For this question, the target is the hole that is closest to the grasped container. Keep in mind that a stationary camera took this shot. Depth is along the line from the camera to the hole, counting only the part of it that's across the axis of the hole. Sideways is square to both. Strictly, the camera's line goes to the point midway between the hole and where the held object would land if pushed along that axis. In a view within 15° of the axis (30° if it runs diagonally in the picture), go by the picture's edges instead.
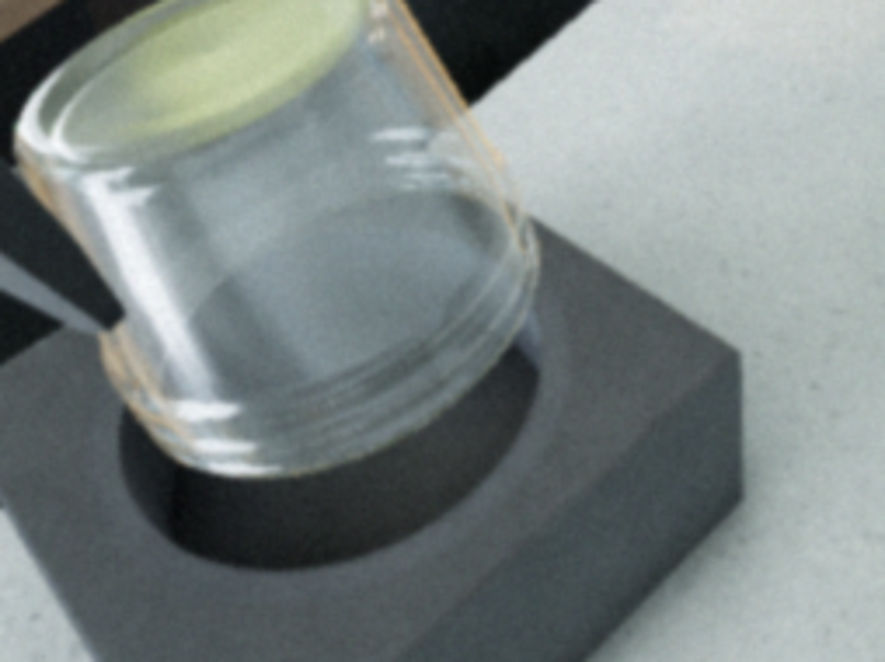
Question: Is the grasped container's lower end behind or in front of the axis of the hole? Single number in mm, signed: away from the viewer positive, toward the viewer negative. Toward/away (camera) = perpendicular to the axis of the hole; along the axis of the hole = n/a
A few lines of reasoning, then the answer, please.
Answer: Lower end at x=344, y=313, hole at x=332, y=373
Gap along the axis ≈ 8.4 mm
Pushed straight in, it lands at x=354, y=340
Its miss has a component of 21.8 px away from the viewer
Scale that way ≈ 3.55 px/mm
Offset = 21.8 / 3.55 = 6.1 mm
Answer: 6.1
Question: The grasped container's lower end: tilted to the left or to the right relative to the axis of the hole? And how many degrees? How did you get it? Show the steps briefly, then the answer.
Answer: Lower end at x=344, y=313
50 mm back along its center line: x=235, y=111
If it were straight, that would be at x=271, y=118
The difference has a component of 31.2 px to the left
At about 5.89 px/mm, that's 31.2 / 5.89 = 5.3 mm
Its top leans asin(5.3 / 50) = 6° that way, so its lower end points to the right
Answer: 6° right
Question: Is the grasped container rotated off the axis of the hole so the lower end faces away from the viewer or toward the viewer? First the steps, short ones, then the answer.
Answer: If it were straight, the grasped container would be seen about 46° from end-on
It's seen about 54° from end-on
Its top leans 54 - 46 = 8° away from the viewer, so its lower end points toward the viewer
Answer: Toward
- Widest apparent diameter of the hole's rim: 442 px
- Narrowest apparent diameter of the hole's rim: 316 px
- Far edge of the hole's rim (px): x=285, y=246
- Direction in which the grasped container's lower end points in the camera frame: [0.28, 0.79, 0.54]
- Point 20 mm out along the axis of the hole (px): x=305, y=306
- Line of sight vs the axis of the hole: 43°
